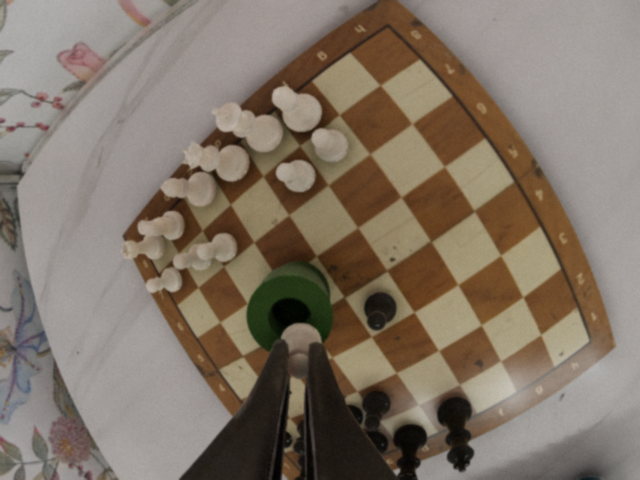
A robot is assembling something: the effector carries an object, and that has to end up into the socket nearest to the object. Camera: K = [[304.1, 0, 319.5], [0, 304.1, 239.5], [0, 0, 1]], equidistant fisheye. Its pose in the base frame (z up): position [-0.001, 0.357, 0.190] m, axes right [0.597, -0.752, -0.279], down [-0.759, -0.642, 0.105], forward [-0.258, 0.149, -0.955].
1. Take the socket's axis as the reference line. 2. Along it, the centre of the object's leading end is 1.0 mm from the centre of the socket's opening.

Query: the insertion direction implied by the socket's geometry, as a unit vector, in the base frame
[-0.25, 0.22, -0.94]

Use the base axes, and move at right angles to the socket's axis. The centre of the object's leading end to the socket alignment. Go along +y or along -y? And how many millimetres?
9 mm +y

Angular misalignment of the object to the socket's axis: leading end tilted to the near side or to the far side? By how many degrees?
4 deg to the near side

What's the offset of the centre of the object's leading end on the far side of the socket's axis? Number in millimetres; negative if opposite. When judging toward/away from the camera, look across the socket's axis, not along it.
+8

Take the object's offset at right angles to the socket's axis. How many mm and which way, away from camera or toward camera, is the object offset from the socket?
8 mm away from the camera.

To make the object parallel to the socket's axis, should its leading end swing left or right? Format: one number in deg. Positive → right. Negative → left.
0

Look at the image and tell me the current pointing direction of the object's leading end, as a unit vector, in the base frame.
[-0.19, 0.25, -0.95]

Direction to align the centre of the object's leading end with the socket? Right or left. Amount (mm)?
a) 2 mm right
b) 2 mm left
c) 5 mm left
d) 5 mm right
c

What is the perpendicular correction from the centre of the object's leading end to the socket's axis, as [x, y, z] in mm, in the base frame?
[4.4, 8.8, 0.9]

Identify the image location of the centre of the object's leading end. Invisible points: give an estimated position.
(301, 340)

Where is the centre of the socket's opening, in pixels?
(289, 318)

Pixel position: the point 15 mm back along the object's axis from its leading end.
(300, 359)

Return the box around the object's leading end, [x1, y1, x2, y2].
[280, 322, 321, 358]

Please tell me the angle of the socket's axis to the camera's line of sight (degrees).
18

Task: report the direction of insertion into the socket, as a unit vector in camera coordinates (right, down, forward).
[-0.05, -0.05, 1.00]

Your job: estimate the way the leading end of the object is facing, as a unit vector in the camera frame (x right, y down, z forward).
[-0.04, -0.12, 0.99]

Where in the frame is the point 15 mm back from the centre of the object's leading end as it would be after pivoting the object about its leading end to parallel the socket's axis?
(300, 356)

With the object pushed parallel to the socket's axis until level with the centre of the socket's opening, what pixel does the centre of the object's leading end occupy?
(301, 340)
